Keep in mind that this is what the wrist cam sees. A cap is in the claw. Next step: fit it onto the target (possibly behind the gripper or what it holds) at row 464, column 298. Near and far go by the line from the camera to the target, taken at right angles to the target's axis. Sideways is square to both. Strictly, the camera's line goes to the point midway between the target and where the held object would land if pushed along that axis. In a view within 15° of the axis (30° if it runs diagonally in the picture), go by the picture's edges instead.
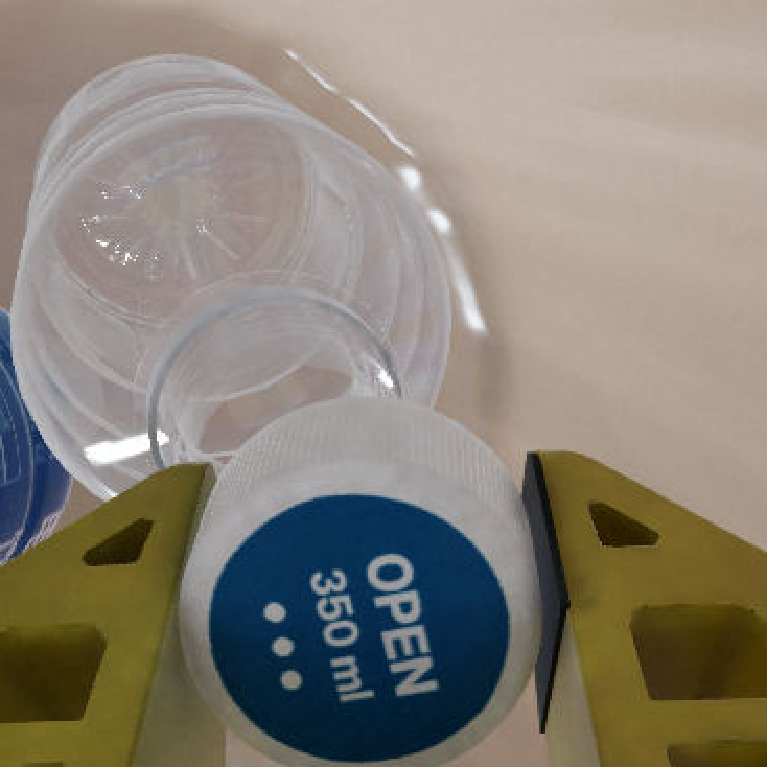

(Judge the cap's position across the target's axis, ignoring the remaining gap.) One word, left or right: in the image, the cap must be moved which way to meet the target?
left
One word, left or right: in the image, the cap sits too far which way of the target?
right
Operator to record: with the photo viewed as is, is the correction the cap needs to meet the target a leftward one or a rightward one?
Leftward
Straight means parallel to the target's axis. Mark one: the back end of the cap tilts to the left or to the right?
left
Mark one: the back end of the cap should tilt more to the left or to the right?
right
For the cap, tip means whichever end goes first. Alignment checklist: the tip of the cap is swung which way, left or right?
right
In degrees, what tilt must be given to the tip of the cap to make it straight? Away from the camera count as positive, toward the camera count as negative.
-7°
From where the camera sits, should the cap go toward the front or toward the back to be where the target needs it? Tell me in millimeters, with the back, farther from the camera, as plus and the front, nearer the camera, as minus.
-1.3 mm
